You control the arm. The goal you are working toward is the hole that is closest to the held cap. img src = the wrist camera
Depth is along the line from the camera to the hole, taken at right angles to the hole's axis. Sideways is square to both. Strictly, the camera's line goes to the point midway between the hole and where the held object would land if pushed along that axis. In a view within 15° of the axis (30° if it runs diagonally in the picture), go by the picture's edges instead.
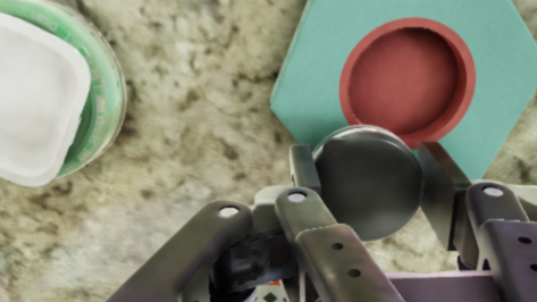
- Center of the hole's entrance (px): (406, 87)
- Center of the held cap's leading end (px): (359, 177)
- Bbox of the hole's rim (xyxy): [348, 27, 466, 142]
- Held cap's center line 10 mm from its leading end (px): (364, 186)
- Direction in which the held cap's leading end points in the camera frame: [0.02, -0.29, 0.96]
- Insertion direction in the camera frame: [0.03, -0.37, 0.93]
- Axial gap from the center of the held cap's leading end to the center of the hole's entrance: 9 mm
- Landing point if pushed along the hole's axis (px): (356, 167)
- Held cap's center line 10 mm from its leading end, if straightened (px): (363, 188)
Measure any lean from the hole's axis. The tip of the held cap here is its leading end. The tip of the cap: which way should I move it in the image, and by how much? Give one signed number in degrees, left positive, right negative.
-3.1°
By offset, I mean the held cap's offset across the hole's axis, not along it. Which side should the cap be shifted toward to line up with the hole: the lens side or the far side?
the lens side
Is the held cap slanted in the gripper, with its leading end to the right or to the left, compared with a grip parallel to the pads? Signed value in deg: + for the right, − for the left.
1.0
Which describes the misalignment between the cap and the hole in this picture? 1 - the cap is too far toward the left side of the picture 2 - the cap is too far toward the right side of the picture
1
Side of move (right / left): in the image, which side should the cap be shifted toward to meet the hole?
Right
